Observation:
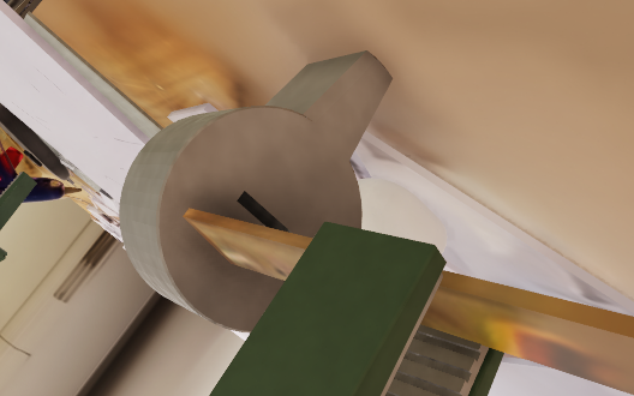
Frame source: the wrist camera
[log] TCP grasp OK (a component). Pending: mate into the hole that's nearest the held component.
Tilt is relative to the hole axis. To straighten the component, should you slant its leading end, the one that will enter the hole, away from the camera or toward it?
away
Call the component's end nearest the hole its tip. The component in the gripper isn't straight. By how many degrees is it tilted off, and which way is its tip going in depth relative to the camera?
19°, tip toward the camera
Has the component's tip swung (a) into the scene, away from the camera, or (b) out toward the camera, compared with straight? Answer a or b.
b
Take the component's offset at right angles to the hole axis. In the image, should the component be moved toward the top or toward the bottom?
Top
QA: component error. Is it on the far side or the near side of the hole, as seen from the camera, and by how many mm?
Near side, 20 mm
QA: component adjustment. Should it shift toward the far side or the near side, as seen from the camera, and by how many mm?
Far side, 20 mm
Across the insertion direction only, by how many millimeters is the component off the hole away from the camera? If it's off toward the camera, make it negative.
-20 mm
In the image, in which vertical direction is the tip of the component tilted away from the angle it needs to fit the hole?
Up
